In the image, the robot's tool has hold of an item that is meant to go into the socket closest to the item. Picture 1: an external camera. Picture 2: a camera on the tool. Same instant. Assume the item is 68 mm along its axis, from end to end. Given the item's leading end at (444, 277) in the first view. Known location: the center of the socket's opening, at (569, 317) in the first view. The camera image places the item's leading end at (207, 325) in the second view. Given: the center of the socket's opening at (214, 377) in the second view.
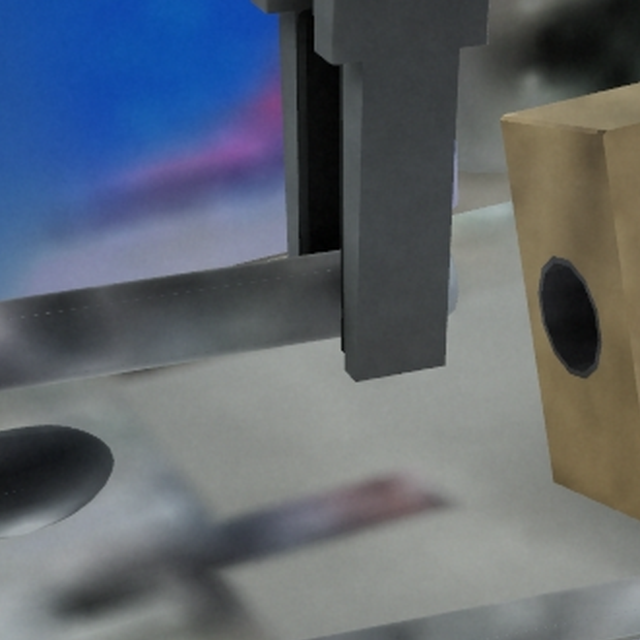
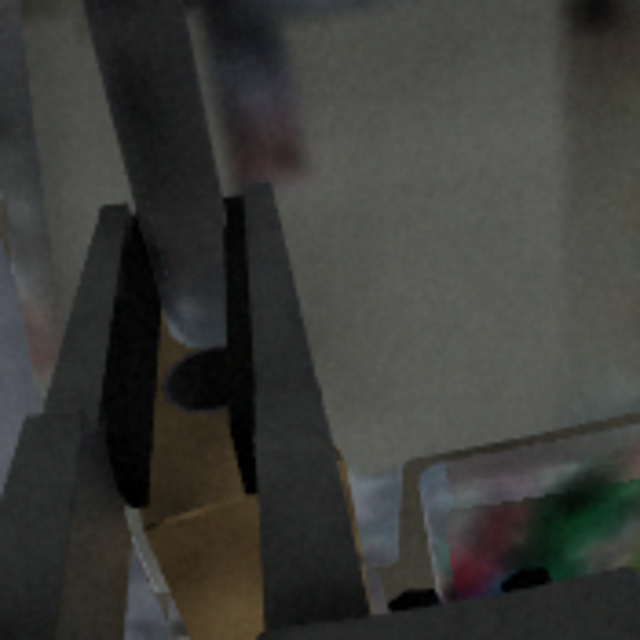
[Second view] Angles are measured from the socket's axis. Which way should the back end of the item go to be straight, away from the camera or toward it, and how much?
Away from the camera, 5 degrees.
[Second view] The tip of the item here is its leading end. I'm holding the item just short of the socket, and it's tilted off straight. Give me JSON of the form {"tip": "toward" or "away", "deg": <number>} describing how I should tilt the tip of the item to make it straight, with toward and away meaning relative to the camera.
{"tip": "toward", "deg": 5}
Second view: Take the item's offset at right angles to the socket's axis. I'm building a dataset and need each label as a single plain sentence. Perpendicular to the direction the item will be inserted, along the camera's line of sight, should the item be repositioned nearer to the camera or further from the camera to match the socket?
It should be repositioned further from the camera.
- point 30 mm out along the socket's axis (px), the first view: (383, 368)
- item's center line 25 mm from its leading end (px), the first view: (279, 302)
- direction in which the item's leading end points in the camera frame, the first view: [0.93, -0.16, 0.34]
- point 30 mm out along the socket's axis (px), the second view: (172, 228)
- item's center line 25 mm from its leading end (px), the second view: (174, 185)
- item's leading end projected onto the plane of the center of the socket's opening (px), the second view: (232, 413)
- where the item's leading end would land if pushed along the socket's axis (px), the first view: (557, 247)
